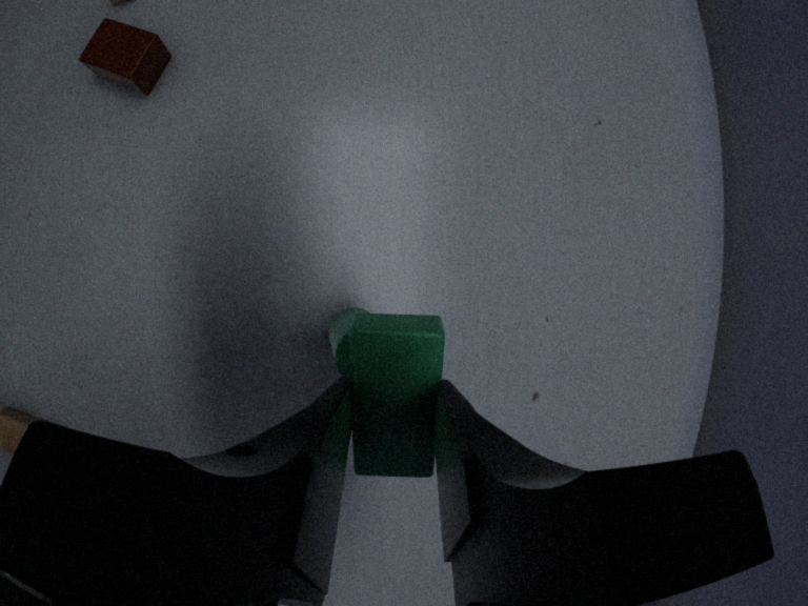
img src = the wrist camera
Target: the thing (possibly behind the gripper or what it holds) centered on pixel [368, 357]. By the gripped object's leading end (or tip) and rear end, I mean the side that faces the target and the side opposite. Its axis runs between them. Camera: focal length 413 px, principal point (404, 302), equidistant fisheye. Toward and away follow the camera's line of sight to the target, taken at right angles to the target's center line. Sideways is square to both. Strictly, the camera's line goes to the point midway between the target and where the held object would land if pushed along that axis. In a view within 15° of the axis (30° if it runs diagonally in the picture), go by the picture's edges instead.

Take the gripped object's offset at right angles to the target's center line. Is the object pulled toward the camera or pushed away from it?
pushed

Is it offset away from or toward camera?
Away

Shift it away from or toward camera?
Toward

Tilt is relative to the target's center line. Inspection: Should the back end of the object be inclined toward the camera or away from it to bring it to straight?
The back end should be inclined 4.0° toward the camera.

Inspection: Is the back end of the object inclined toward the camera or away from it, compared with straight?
The back end is inclined 4.0° away from the camera.

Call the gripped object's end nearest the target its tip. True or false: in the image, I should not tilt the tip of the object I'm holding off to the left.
False

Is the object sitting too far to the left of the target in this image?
No

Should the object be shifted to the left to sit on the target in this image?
Yes

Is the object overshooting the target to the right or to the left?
right
